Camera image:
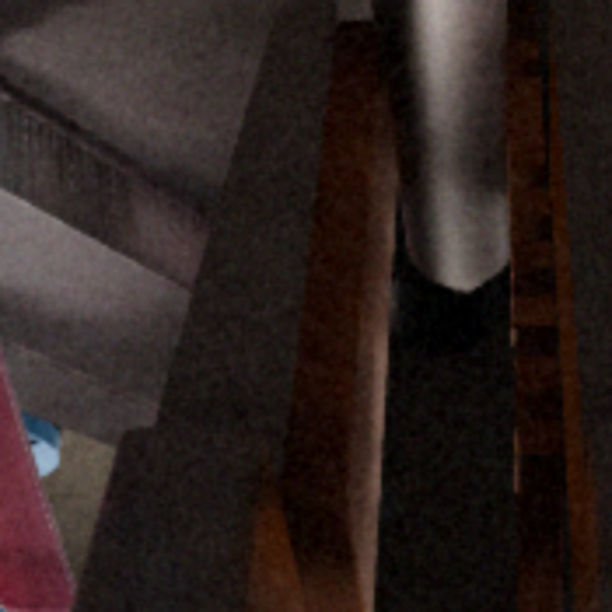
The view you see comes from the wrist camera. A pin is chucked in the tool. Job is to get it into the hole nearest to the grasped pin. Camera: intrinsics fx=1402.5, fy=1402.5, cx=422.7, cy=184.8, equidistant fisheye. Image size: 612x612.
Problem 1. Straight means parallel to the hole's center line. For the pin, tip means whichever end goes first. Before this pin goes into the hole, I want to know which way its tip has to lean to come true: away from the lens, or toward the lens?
Away from the lens
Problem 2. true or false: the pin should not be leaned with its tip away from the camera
false
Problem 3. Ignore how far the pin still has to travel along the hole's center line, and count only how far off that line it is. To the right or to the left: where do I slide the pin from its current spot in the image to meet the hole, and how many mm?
To the left, 1.9 mm
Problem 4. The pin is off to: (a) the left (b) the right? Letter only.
b
